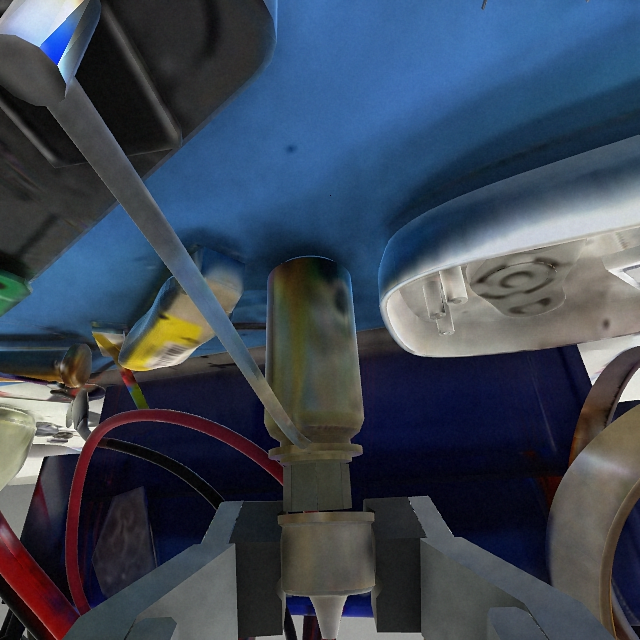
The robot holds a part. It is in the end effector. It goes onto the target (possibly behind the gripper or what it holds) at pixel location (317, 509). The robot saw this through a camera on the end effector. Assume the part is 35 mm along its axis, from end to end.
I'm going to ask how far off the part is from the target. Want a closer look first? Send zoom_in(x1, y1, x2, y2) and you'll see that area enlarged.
zoom_in(190, 440, 390, 640)
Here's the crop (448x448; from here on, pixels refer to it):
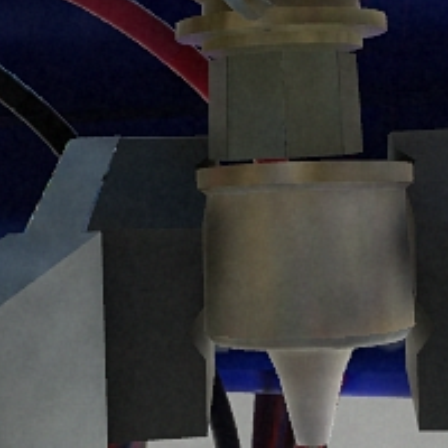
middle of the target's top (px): (286, 155)
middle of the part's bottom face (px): (304, 168)
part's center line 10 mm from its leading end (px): (308, 301)
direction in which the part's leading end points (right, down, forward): [-0.03, -0.86, 0.52]
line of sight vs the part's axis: 87°
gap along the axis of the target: 1 mm
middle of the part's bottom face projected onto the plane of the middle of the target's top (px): (303, 154)
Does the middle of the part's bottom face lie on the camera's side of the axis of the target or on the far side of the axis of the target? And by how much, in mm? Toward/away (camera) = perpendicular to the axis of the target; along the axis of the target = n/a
Hard to tell from this view: somewhere between 11 mm to the camera's side and 15 mm to the far side. A closer look or another angle would help.
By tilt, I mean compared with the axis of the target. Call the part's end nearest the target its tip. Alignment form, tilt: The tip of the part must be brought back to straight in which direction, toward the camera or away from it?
The tip must be brought back 5° toward the camera.
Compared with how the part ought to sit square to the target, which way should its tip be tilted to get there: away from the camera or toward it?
Toward it
